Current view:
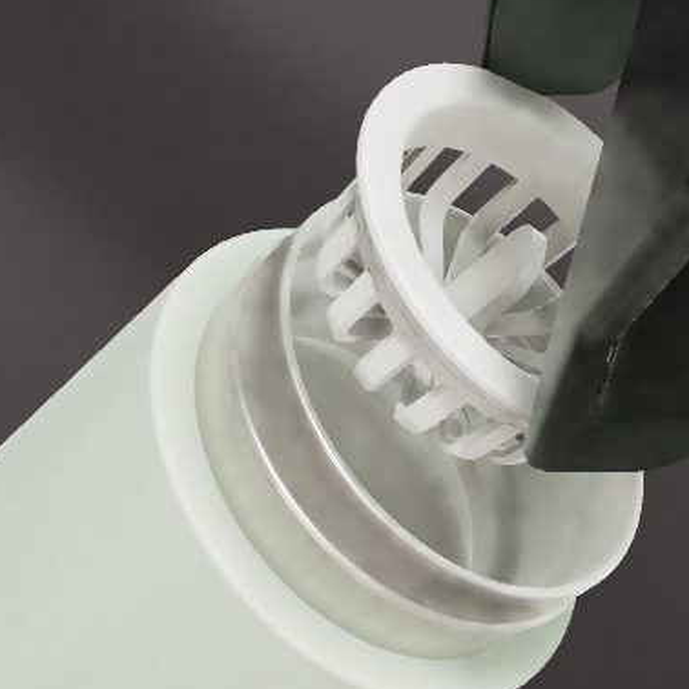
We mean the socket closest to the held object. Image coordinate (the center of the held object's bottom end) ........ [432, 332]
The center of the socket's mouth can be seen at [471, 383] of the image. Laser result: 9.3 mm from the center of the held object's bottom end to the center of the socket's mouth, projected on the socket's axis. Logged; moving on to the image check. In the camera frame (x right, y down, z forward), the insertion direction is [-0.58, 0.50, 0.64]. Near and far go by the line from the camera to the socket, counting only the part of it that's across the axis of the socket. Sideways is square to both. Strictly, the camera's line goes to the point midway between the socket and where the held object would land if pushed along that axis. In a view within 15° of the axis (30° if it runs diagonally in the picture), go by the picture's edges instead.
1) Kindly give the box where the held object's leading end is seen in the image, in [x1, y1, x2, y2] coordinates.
[308, 204, 548, 468]

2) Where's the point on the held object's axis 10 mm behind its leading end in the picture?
[495, 281]

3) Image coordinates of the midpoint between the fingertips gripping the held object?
[644, 254]

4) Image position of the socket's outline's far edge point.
[568, 304]

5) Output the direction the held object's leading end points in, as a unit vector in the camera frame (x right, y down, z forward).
[-0.58, 0.50, 0.64]

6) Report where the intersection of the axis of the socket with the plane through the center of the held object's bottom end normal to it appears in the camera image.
[527, 341]

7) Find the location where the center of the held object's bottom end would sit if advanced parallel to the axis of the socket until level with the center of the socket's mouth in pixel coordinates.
[377, 376]

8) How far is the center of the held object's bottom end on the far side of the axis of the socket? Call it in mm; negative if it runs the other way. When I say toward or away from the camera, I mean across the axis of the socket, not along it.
-11.8
